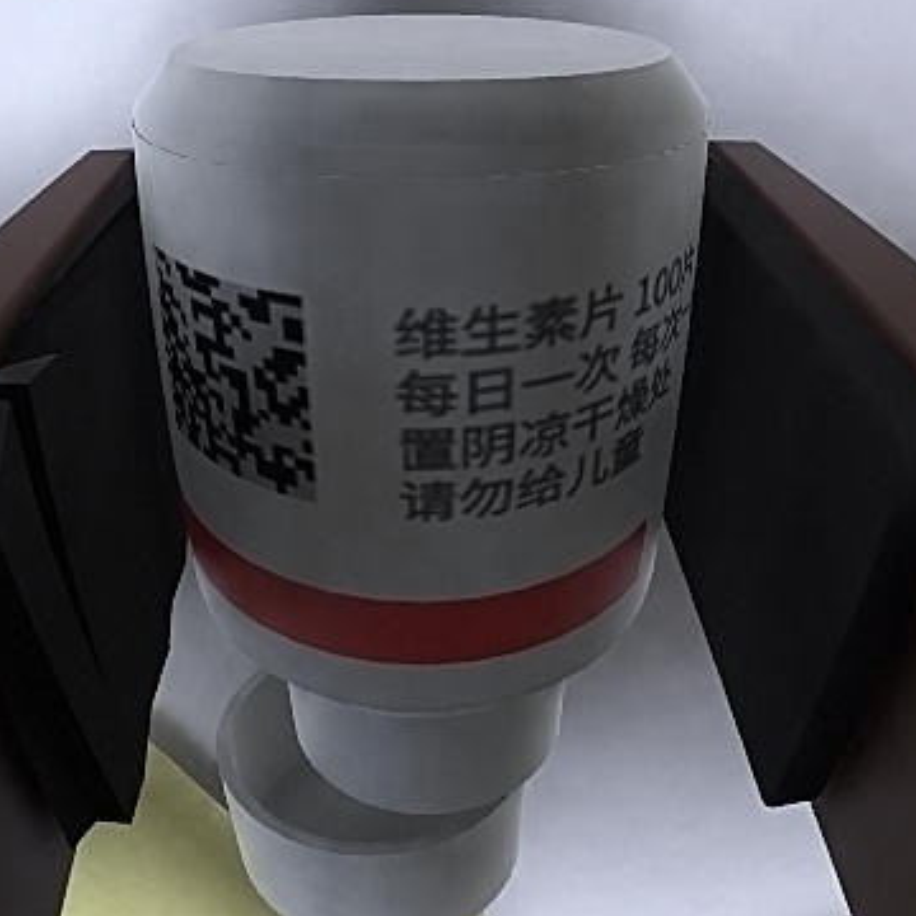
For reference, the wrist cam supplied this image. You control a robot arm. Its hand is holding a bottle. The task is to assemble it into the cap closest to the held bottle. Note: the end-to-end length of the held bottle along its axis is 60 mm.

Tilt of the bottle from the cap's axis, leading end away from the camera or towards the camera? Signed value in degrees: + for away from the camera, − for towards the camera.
4
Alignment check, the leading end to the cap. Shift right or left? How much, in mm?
5.5 mm left
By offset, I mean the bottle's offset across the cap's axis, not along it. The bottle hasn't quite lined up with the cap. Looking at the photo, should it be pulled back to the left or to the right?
It should be pulled back to the left.
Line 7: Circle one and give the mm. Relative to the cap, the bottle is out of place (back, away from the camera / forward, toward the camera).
Forward, toward the camera, 1.2 mm
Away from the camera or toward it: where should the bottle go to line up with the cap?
Away from it
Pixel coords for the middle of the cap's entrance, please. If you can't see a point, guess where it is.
[371, 733]
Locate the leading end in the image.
[427, 708]
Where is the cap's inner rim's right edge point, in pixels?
[513, 725]
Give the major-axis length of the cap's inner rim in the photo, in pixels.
285
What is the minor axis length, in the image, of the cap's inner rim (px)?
200
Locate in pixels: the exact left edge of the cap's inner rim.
[229, 733]
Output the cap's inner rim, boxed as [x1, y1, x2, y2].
[229, 643, 513, 843]
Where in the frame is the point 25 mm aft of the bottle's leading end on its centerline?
[423, 500]
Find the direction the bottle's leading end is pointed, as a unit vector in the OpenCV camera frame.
[-0.01, 0.94, 0.35]
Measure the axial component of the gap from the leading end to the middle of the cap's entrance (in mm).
4.6
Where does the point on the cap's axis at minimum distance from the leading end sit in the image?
[368, 701]
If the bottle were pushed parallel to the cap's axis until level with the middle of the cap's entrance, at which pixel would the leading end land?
[428, 740]
